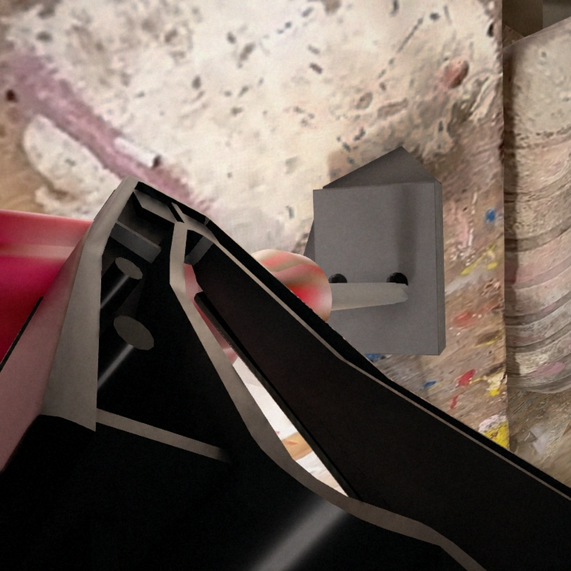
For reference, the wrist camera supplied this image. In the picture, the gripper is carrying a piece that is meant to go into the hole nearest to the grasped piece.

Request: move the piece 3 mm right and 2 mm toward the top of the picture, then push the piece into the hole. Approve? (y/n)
No. That move goes the wrong way. Swing the piece's rear end 6.0° right and 3.8° toward the bottom of the picture, pivoting on its leading end. Shift the piece 3 mm left and 2 mm toward the top of the picture. Then guide it straight in.
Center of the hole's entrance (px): [397, 283]
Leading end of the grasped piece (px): [403, 292]
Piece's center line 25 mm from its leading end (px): [375, 294]
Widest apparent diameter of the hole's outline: 22 px
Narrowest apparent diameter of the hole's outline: 21 px
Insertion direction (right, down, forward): [0.37, -0.08, 0.93]
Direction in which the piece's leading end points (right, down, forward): [0.46, -0.01, 0.89]

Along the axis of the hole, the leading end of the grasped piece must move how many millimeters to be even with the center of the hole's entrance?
Can't tell exactly when looking along the axis: probably 0 to 7 mm. A look from the side would help.
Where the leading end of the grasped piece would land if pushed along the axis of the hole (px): [405, 291]
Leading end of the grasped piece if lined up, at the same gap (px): [395, 283]
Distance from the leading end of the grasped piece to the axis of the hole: 4 mm
